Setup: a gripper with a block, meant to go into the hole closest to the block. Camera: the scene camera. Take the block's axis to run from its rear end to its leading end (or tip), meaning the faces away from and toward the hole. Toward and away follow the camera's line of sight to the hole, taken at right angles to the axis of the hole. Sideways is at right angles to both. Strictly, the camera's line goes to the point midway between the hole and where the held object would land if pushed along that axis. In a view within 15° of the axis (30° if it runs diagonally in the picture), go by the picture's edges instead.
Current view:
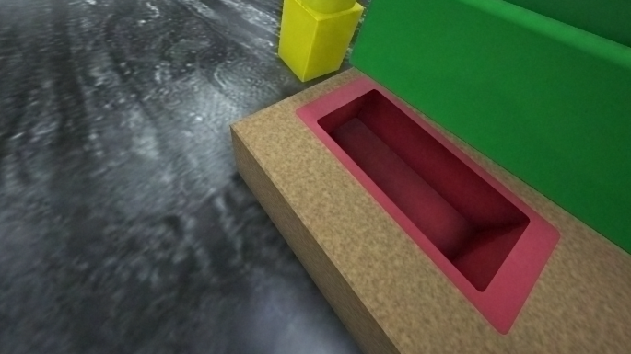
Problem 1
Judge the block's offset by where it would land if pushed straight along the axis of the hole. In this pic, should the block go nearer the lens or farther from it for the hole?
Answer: Farther
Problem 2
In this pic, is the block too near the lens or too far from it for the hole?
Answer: Too near
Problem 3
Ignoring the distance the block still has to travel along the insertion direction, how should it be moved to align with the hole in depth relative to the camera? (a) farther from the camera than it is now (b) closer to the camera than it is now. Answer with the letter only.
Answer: a
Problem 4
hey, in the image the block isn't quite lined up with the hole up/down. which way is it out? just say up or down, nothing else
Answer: down
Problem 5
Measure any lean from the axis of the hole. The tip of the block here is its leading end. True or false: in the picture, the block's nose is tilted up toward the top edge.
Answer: False
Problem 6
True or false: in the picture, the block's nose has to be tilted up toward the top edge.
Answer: True
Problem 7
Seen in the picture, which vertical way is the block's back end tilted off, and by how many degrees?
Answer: Up, 5°
